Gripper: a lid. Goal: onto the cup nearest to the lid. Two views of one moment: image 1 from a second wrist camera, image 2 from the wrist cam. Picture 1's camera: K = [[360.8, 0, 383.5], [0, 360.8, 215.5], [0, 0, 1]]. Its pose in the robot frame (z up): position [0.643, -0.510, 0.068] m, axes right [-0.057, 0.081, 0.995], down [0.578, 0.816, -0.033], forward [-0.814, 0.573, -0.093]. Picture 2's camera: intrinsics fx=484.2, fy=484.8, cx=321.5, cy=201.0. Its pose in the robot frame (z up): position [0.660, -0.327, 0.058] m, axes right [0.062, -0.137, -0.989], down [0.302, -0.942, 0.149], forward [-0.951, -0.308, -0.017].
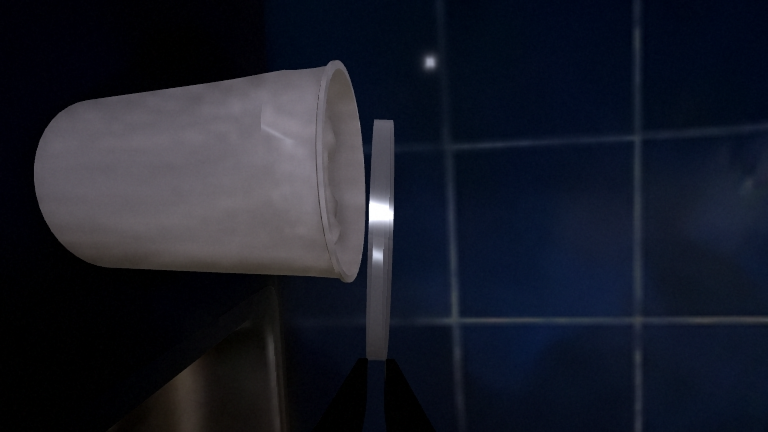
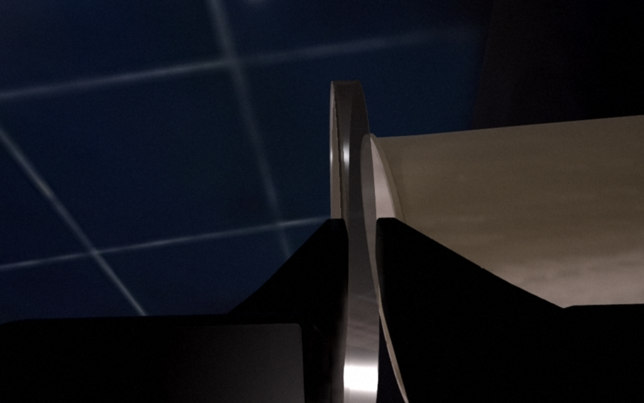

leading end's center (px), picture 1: (371, 237)
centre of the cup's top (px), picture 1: (349, 174)
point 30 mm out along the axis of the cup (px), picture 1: (406, 172)
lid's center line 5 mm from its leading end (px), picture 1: (381, 237)
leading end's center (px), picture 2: (359, 246)
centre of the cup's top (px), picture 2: (383, 267)
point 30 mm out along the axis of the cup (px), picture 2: (313, 278)
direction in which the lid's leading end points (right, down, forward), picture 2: [1.00, -0.03, 0.00]
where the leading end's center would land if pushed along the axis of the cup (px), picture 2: (390, 241)
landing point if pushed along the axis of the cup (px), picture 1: (349, 238)
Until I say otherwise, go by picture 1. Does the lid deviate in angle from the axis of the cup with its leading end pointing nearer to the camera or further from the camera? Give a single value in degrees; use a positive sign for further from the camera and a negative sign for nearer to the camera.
-6
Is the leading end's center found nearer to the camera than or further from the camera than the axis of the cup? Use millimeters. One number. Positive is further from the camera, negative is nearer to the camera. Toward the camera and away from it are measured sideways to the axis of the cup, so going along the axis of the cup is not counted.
-9.1
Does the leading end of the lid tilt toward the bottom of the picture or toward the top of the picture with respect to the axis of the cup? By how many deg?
4° up
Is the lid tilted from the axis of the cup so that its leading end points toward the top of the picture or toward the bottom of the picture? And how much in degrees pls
4° up
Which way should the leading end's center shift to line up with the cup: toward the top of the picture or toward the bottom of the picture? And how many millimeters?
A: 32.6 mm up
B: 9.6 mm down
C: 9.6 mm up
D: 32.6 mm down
A
